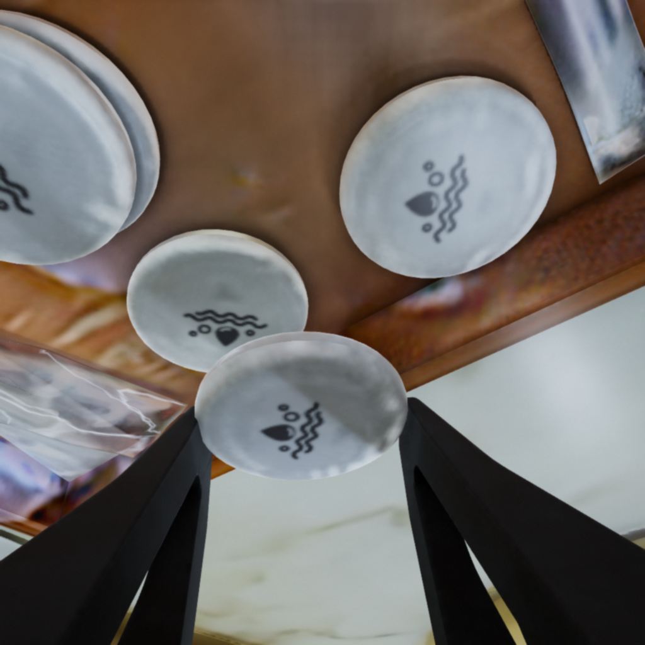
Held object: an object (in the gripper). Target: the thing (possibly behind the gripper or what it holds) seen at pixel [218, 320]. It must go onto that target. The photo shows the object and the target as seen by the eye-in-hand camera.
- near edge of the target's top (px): (215, 248)
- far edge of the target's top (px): (220, 376)
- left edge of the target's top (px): (127, 317)
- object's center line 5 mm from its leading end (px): (302, 418)
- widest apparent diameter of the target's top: 177 px
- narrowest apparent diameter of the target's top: 127 px
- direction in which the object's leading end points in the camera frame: [-0.06, -0.70, 0.71]
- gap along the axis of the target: 24 mm
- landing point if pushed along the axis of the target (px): (298, 321)
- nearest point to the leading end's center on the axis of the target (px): (209, 398)
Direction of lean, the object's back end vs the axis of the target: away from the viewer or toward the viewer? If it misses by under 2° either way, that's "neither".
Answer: neither
